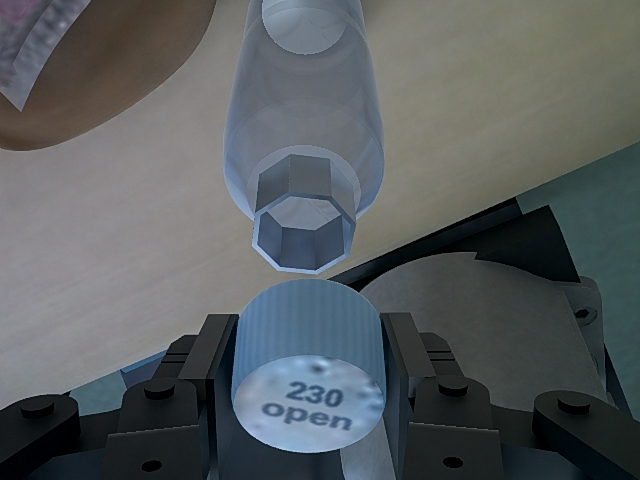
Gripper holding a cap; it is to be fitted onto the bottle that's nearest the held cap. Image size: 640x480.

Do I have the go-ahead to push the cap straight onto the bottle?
Not yet. Move the cap 1.6 mm to the left and 5.1 mm nearer to the camera. Then push it straight on.
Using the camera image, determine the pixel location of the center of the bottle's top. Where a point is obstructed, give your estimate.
[303, 235]
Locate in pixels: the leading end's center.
[309, 331]
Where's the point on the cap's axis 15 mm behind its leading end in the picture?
[309, 380]
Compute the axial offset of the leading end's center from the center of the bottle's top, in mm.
30.4
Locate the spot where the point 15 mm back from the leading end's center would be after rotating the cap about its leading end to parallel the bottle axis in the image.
[309, 381]
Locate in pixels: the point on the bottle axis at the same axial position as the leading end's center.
[302, 315]
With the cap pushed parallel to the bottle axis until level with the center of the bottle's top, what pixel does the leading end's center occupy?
[309, 250]
